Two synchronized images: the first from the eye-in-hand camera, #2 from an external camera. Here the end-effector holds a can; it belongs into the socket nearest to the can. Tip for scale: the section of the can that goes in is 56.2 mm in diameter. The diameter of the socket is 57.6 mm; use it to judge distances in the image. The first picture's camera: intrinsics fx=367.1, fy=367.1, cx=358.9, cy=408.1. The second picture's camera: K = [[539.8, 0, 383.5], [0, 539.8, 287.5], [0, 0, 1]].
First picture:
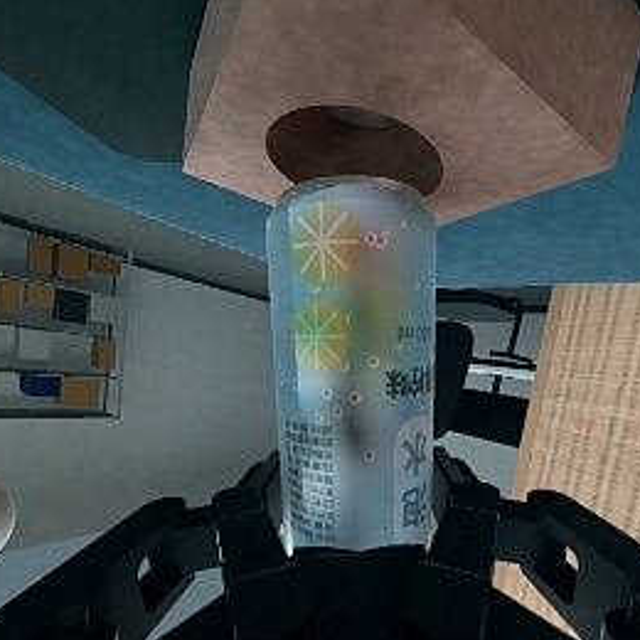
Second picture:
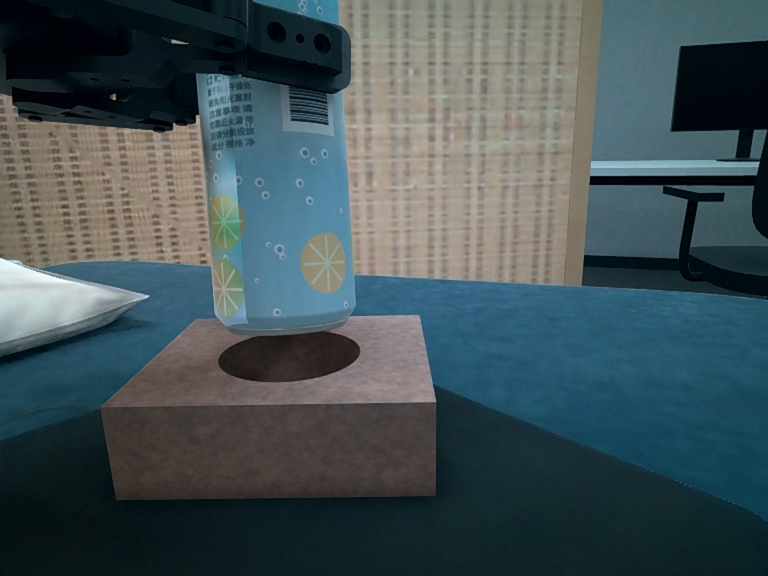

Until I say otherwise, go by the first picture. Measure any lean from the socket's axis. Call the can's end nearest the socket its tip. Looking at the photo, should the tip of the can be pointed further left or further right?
It should be pointed further right.
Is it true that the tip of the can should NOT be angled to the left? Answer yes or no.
yes
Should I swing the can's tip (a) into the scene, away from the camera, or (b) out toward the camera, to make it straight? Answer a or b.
a
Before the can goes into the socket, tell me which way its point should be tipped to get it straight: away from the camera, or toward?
Away
